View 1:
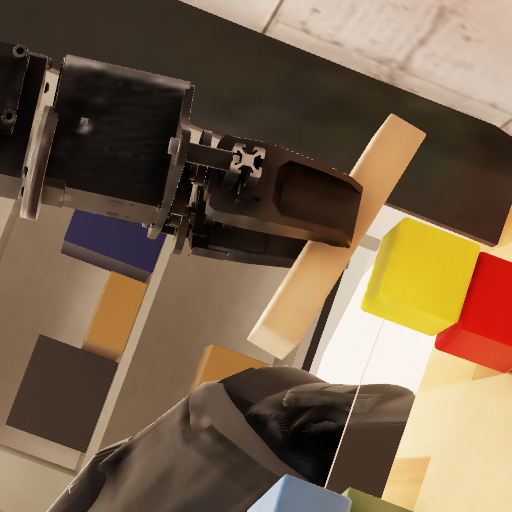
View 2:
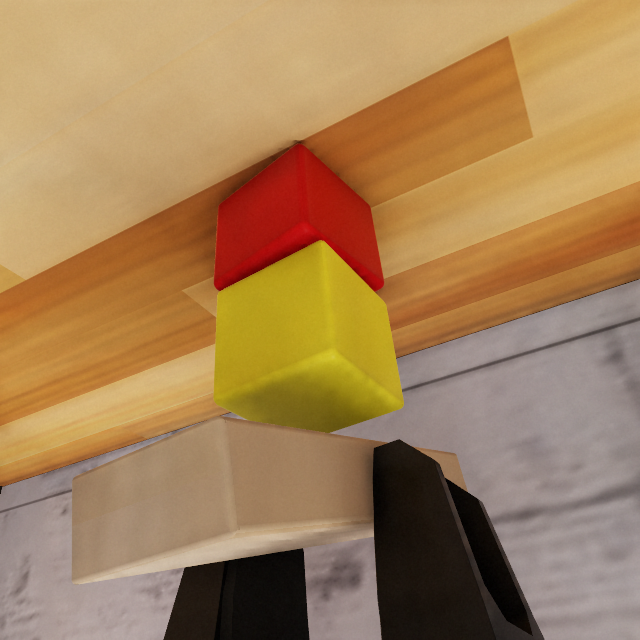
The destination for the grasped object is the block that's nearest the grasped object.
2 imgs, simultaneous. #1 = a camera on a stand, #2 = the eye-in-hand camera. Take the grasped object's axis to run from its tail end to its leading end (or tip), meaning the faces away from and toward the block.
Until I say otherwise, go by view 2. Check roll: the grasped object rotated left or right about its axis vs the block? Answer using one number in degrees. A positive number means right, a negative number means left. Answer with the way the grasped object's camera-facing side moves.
0

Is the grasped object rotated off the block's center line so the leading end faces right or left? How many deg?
Left, 8 deg

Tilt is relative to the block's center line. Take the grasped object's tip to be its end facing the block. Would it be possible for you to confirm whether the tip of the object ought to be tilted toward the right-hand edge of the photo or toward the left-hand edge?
It ought to be tilted toward the right-hand edge.

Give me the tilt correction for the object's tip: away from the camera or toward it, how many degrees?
Away from the camera, 10°

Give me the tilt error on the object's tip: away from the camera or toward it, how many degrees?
Toward the camera, 10°

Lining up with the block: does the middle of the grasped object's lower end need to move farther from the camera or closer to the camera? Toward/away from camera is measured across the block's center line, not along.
Closer

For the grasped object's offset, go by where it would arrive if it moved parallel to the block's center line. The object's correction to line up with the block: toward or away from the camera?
Toward
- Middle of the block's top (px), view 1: (380, 263)
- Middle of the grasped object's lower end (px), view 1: (354, 247)
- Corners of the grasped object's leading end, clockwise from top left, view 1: (427, 133), (297, 345), (281, 361), (406, 157)
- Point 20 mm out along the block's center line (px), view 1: (327, 243)
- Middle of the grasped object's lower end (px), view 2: (316, 461)
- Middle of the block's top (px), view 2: (312, 407)
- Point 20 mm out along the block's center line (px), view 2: (320, 504)
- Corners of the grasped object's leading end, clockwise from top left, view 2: (68, 477), (219, 412), (456, 451), (359, 482)
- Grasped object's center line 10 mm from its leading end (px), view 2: (327, 512)
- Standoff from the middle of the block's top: 10.9 mm
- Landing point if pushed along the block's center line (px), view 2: (312, 411)
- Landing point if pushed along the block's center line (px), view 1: (383, 258)

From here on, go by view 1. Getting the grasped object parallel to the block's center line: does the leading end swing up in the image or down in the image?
Up

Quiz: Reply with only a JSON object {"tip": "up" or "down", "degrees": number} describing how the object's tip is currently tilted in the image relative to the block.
{"tip": "down", "degrees": 12}
